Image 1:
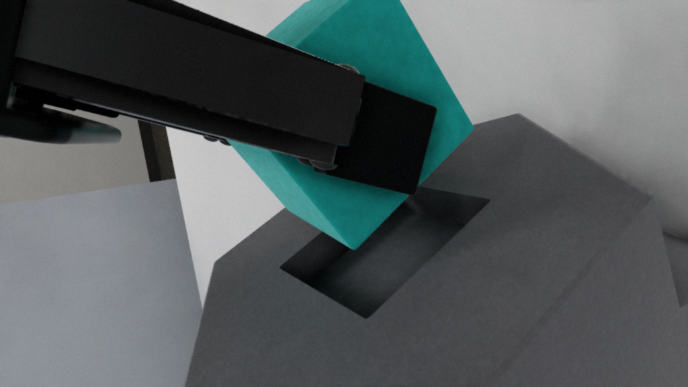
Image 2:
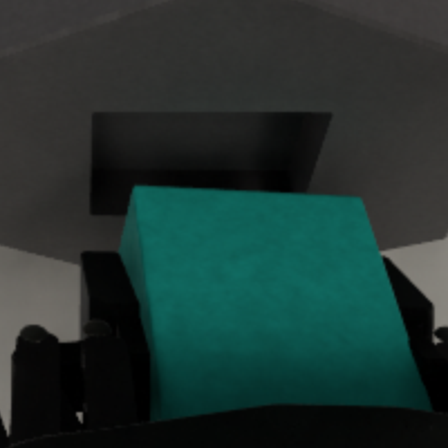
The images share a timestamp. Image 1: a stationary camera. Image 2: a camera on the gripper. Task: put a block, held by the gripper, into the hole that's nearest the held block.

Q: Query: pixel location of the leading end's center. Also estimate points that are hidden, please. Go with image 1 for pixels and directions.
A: [372, 174]
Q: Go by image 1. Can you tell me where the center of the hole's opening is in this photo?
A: [377, 236]
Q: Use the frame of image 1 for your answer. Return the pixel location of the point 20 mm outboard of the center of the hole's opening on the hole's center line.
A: [342, 170]
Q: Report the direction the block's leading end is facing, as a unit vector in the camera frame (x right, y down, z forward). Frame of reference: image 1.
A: [0.56, 0.71, 0.43]
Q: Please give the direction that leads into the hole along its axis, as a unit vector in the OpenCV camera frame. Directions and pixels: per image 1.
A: [0.44, 0.80, 0.41]
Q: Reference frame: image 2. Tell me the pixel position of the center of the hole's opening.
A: [201, 168]
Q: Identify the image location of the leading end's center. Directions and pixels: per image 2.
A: [225, 252]
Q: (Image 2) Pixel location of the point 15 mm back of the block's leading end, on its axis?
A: [241, 331]
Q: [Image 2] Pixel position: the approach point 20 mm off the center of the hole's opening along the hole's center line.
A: [215, 274]
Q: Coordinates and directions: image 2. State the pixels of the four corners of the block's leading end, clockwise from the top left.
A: [132, 182], [362, 194], [307, 314], [105, 303]
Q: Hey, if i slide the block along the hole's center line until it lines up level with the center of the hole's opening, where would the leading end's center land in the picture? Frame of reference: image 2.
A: [216, 190]
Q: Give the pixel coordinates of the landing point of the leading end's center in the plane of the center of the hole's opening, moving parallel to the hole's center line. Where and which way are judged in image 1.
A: [392, 212]
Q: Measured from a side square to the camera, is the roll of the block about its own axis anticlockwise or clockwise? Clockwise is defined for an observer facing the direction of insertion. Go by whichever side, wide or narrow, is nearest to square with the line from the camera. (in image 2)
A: clockwise
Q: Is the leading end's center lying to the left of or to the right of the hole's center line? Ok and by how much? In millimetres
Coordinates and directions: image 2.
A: 2.3 mm right
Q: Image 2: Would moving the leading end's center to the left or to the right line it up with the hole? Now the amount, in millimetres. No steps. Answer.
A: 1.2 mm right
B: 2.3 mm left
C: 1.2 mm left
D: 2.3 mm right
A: B
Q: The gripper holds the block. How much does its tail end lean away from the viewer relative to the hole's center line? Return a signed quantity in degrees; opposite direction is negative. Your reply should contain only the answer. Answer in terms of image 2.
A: -8
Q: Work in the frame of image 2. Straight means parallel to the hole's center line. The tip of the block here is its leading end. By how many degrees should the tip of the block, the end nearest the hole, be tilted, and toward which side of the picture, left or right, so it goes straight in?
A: 3° to the right
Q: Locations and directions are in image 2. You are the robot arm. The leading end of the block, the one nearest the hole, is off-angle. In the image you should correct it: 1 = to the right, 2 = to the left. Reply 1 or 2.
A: 1
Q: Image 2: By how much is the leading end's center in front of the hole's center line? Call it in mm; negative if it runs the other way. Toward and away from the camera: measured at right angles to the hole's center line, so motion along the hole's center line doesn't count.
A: -9.3
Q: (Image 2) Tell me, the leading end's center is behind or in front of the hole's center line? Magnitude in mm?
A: 9.3 mm behind
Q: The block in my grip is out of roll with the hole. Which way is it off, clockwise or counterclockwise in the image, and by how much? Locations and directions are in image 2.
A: Clockwise, by 6°.
